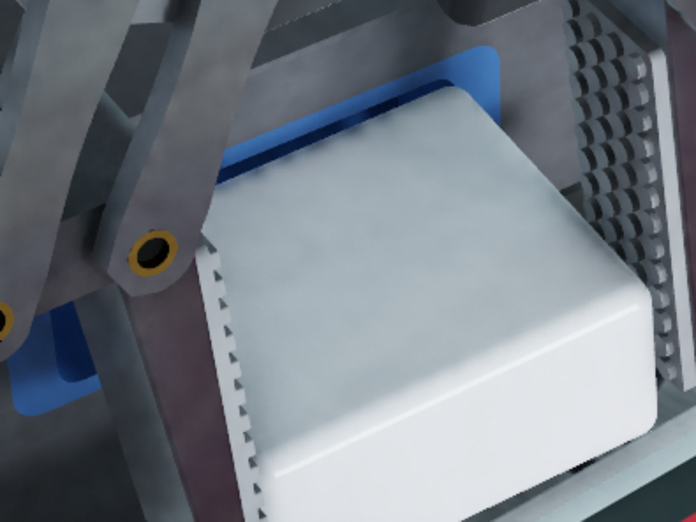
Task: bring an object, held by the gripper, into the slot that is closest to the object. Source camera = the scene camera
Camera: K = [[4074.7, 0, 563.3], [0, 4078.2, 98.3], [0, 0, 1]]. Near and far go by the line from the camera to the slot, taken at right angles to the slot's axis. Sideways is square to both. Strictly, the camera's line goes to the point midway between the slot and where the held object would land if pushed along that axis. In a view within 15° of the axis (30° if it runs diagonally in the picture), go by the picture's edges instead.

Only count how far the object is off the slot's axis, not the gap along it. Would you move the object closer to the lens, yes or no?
No
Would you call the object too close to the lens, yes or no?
Yes
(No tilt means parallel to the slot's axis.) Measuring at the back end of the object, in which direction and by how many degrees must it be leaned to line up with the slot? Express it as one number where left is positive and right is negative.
+3°
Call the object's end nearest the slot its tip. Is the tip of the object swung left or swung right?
It's swung left.
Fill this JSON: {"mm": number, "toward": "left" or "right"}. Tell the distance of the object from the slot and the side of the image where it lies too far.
{"mm": 2.4, "toward": "right"}
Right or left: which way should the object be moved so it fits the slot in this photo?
left
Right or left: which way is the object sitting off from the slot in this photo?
right
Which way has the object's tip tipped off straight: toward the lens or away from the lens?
Away from the lens, by 5°.
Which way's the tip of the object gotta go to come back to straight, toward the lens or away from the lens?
Toward
